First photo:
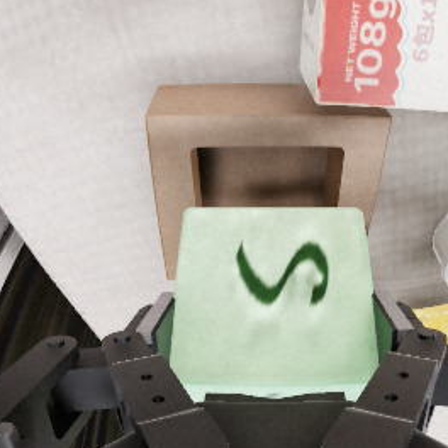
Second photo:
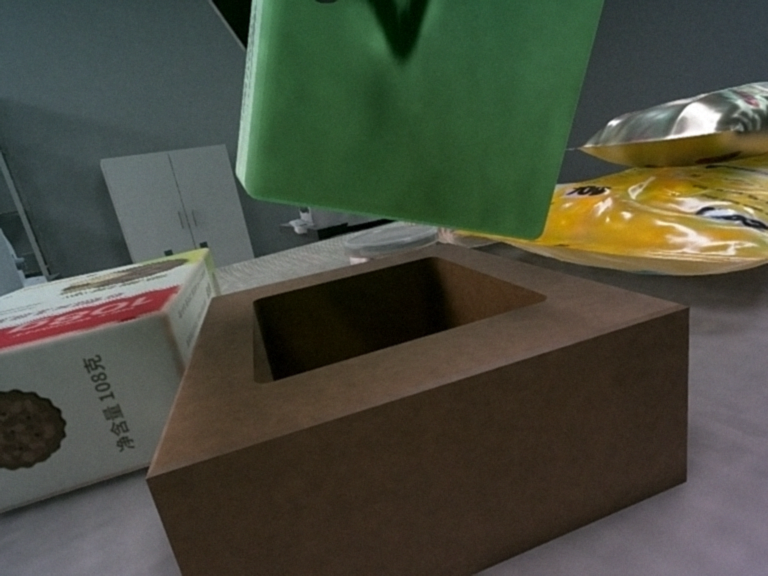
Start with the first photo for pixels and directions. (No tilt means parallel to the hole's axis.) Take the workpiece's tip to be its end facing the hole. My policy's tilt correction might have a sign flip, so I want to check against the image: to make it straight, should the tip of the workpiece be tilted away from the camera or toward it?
The tip should be tilted away from the camera.

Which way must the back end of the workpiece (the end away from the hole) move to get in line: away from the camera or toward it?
Toward it

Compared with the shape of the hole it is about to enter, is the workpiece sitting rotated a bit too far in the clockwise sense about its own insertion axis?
No

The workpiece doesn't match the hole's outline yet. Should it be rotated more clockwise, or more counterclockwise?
It should be rotated more clockwise.

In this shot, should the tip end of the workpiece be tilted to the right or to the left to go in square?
It should be tilted to the left.

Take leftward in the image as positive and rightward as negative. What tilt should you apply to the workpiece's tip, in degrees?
6.5°

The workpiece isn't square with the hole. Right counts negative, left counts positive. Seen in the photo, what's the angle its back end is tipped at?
6.5°

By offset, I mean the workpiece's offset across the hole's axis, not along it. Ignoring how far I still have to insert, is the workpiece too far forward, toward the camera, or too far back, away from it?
It's too far back.

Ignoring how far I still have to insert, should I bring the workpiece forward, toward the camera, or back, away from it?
I should bring it forward.
